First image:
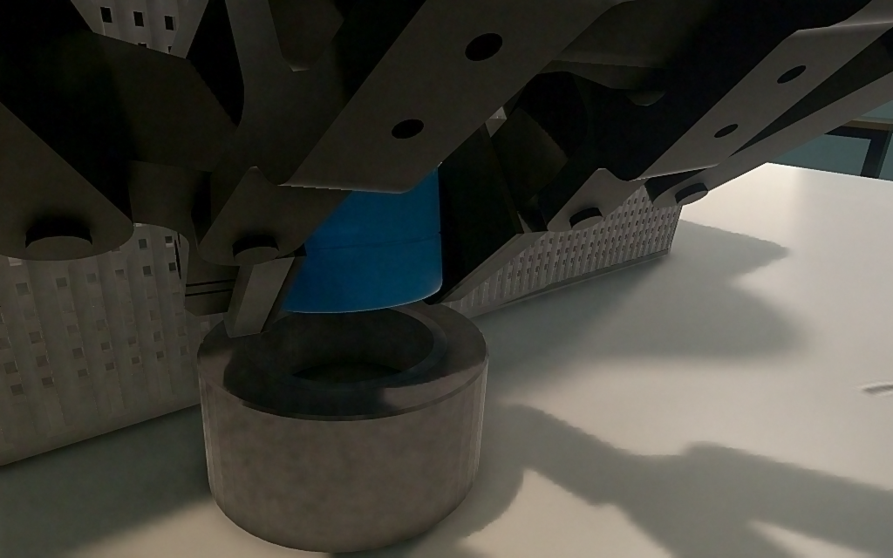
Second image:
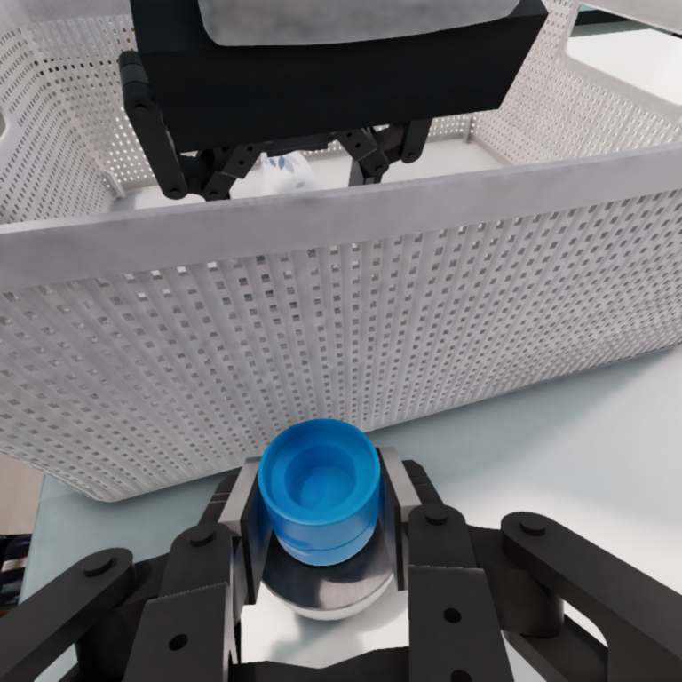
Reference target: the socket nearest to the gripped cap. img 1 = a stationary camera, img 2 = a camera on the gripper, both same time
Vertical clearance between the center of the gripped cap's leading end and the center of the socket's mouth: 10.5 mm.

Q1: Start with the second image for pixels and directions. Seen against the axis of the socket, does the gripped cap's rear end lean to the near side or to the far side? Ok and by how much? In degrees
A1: far side, 12.6 deg
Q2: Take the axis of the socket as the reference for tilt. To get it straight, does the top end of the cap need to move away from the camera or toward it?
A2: Toward
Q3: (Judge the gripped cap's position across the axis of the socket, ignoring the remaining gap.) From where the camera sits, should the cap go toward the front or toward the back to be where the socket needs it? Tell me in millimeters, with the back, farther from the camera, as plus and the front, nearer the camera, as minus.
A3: +3.5 mm
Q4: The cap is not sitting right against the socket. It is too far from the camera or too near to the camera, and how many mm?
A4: Too near to the camera, by 3.5 mm.
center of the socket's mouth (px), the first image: [348, 338]
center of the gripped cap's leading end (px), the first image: [358, 295]
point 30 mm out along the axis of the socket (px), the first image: [349, 190]
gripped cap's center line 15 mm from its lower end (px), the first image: [351, 216]
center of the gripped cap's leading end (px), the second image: [326, 511]
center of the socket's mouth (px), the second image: [325, 510]
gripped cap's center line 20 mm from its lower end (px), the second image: [320, 474]
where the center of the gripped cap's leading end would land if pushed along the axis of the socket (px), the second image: [327, 521]
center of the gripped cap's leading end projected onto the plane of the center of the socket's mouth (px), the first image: [357, 344]
